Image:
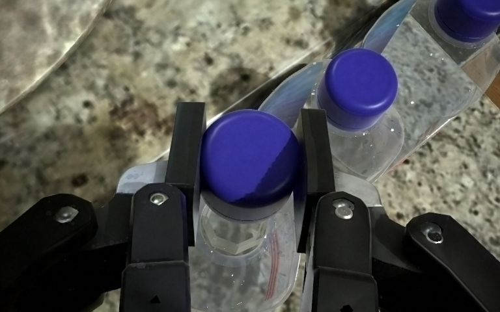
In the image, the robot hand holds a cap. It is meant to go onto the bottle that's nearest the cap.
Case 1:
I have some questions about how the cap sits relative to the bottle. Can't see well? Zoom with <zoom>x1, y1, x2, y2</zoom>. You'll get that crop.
<zoom>130, 100, 340, 310</zoom>
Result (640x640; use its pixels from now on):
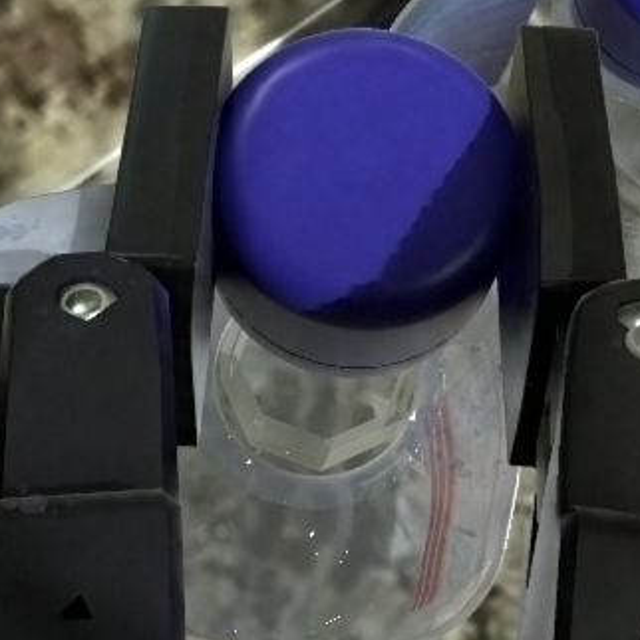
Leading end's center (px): x=351, y=237
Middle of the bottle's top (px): x=325, y=348
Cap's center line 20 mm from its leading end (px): x=368, y=163
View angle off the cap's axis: 19.6°
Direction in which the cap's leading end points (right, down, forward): [-0.08, 0.37, 0.93]
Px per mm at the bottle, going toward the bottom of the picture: 8.5
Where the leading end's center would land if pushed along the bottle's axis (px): x=332, y=300
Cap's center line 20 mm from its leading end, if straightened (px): x=370, y=177
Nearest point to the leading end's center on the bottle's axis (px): x=344, y=291

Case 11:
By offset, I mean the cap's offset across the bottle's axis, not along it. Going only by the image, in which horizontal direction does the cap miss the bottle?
Rightward

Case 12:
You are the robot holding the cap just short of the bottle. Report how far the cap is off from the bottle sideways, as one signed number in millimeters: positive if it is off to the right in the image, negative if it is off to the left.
+0.7 mm

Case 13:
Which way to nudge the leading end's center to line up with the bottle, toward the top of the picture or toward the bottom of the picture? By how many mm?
Down, 5.6 mm

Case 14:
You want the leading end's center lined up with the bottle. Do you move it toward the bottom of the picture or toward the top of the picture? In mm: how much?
Down, 5.6 mm

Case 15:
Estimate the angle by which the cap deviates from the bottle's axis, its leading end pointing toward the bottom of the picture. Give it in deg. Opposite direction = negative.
3.9

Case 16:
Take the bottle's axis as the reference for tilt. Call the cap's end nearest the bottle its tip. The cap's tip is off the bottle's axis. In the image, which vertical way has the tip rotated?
Down
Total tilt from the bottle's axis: 3.9°
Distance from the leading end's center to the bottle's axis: 5.7 mm
